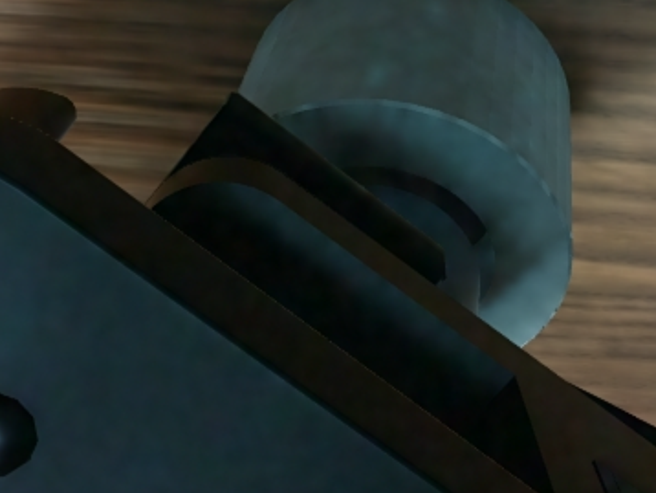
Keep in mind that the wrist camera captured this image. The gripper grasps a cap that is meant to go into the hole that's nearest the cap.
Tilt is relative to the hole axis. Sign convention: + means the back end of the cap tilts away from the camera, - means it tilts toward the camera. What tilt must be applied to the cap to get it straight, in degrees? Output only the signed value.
+11
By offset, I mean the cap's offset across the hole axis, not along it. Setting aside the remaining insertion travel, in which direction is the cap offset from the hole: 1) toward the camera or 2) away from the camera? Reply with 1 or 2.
1
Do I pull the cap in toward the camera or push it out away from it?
Push it out away from the camera, 1.8 mm.
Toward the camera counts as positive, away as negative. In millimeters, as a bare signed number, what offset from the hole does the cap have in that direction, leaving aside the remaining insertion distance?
1.8
